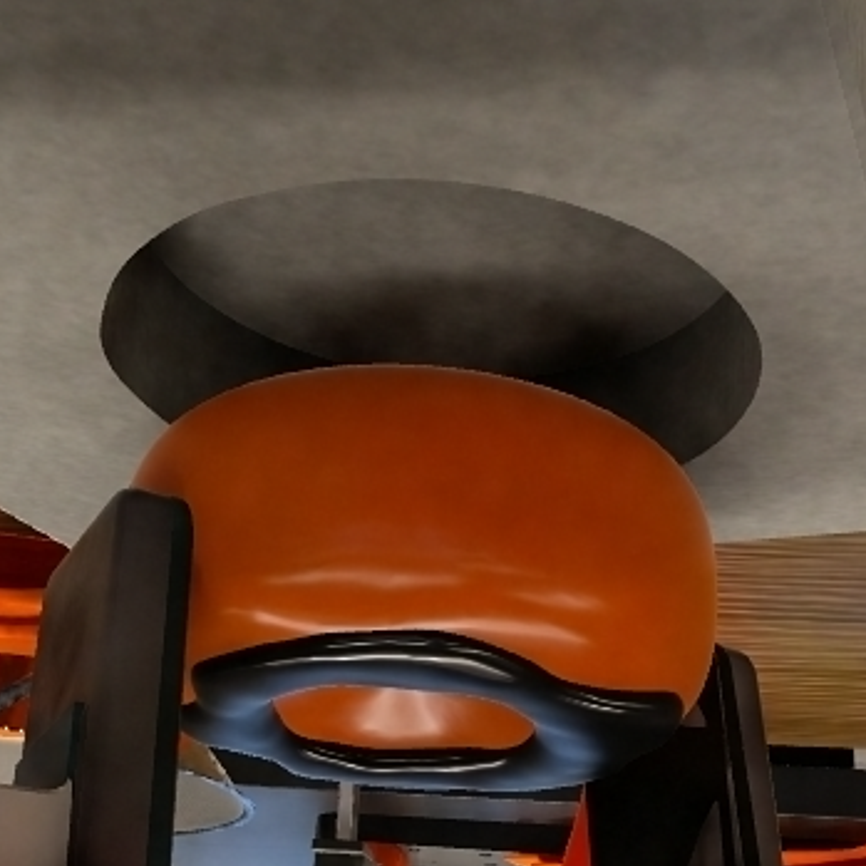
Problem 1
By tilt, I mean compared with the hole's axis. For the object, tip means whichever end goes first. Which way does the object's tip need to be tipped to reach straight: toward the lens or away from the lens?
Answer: Toward the lens, by 1.7°.
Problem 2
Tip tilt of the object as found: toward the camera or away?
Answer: As found, the tip is tilted 1.7° away from the camera.
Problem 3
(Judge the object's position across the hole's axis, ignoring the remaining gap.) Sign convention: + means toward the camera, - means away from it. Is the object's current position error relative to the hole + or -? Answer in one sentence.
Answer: The error is -.
